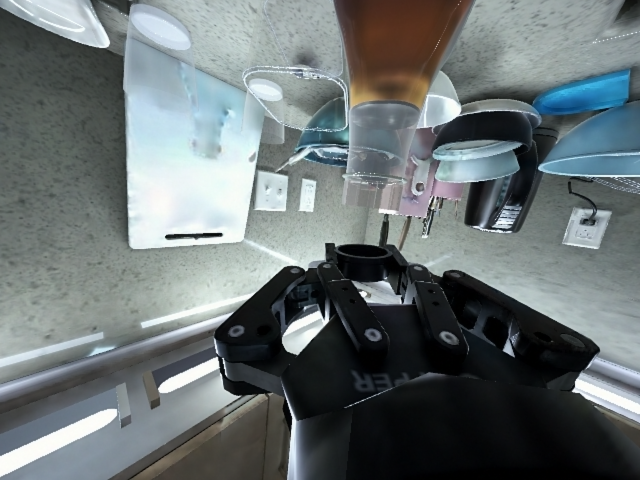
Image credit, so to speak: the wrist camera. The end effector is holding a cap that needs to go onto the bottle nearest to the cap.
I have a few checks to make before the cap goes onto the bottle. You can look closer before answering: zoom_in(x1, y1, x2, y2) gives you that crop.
zoom_in(320, 190, 420, 290)
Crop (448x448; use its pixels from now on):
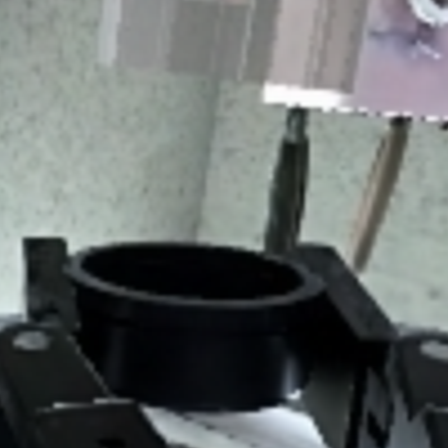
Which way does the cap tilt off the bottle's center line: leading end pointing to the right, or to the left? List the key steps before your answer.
Leading end at x=190, y=268
10 mm back along its center line: x=186, y=327
If it were straight, that would be at x=181, y=327
The difference has a component of 5.4 px to the right
At about 6.26 px/mm, that's 5.4 / 6.26 = 0.9 mm
Its back end leans asin(0.9 / 10) = 5° that way, so its leading end points to the left
Answer: Left
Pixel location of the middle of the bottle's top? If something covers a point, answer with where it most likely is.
x=223, y=78
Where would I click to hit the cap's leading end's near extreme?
x=185, y=304
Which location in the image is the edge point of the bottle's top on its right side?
x=354, y=93
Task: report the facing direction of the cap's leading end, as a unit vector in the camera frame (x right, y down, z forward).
[0.02, -0.98, -0.21]
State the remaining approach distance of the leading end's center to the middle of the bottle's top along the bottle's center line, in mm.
30.8 mm
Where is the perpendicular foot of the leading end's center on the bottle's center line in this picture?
x=189, y=289
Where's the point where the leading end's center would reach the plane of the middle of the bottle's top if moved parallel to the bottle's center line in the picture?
x=220, y=76
